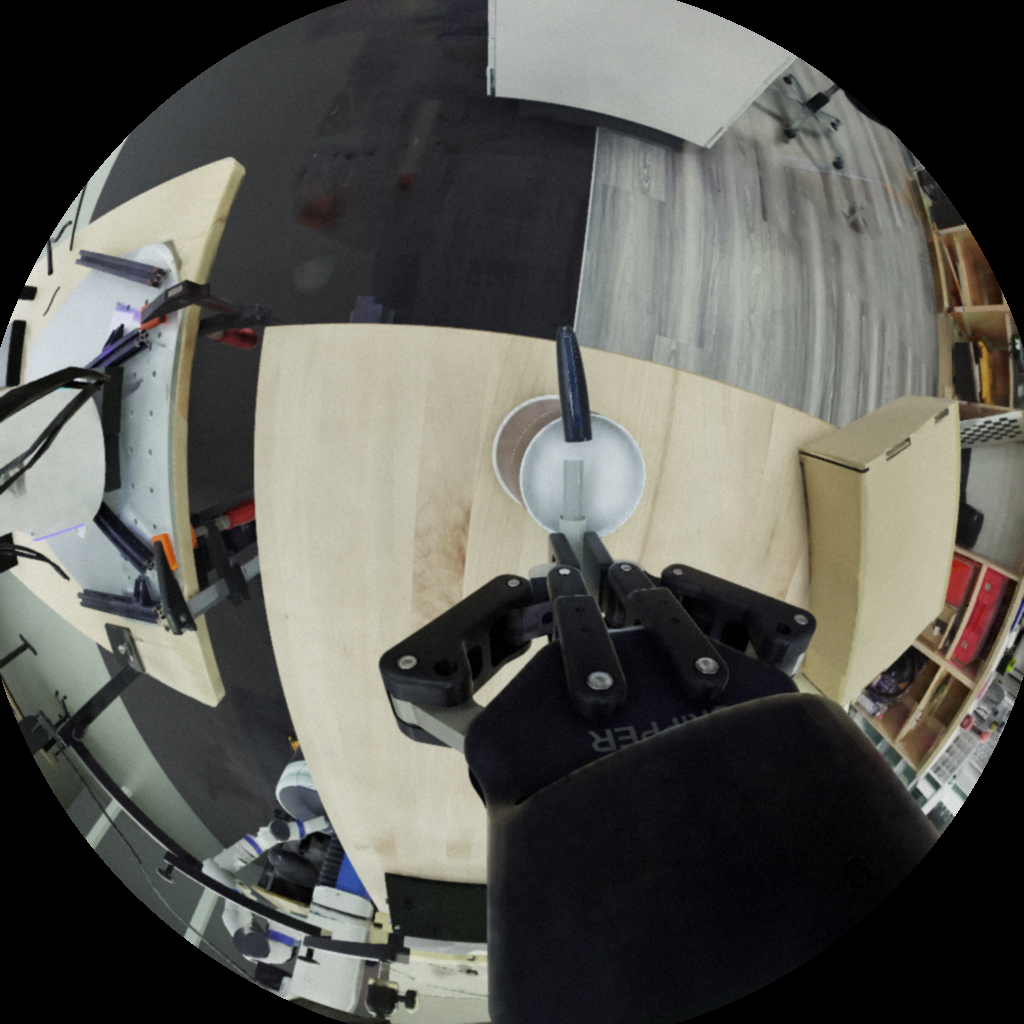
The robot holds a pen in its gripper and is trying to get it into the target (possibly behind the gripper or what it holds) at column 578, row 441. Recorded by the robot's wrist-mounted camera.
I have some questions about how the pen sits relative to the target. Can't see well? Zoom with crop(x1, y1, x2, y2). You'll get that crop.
crop(510, 420, 610, 520)
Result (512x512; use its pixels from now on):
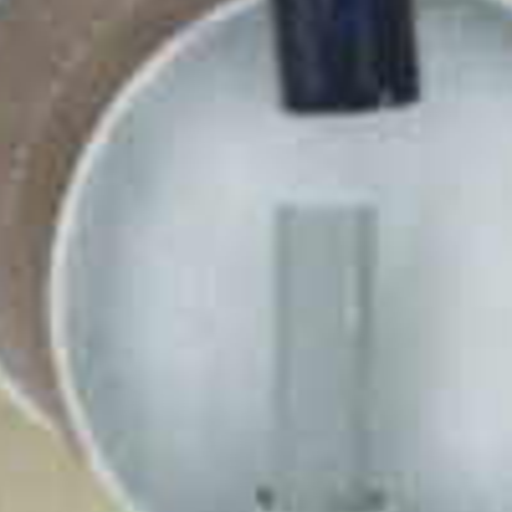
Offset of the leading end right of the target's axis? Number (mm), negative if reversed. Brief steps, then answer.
Leading end at (325, 199), target at (352, 107)
Gap along the axis ≈ 7.7 mm
Pushed straight in, it lands at (316, 110)
Its miss has a component of 35.3 px left
Scale that way ≈ 11.69 px/mm
Offset = 35.3 / 11.69 = 3.0 mm
Answer: -3.0
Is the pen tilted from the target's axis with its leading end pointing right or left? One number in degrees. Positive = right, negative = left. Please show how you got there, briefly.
Leading end at (325, 199)
20 mm back along its center line: (322, 425)
If it were straight, that would be at (346, 424)
The difference has a component of 23.9 px left
At about 11.31 px/mm, that's 23.9 / 11.31 = 2.1 mm
Its tail end leans asin(2.1 / 20) = 6° that way, so its leading end points right
Answer: +6
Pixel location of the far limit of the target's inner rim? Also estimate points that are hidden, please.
(350, 102)
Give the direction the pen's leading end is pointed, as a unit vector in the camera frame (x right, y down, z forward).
[-0.02, -0.96, -0.27]
